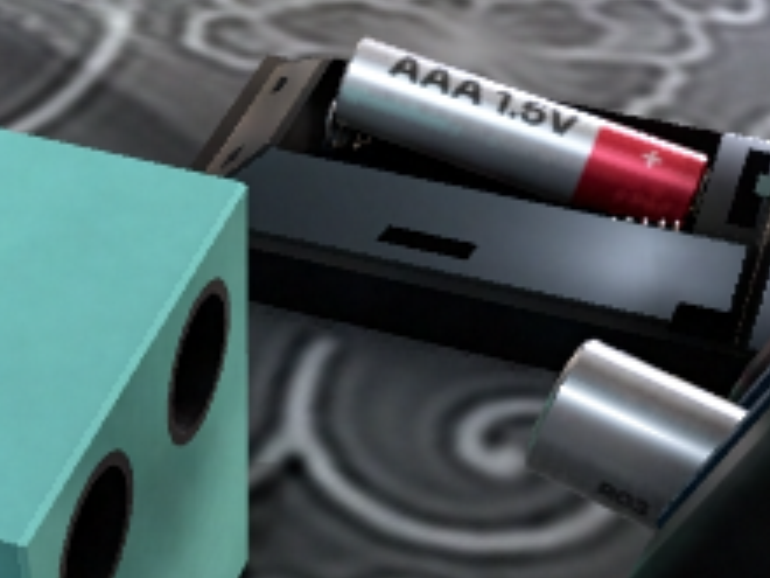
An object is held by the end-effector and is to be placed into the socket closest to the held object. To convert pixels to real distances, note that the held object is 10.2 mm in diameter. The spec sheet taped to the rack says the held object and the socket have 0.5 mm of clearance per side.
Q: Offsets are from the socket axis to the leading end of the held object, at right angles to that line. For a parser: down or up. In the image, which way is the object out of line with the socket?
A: up
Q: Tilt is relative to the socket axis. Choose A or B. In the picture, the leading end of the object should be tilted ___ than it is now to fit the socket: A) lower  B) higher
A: A
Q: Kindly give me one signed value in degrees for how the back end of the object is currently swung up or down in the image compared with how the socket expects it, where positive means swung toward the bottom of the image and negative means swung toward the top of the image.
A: +11°
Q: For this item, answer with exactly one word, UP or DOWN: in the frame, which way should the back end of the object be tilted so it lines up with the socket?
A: UP
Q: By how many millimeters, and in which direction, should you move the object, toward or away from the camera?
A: 4.8 mm away from the camera
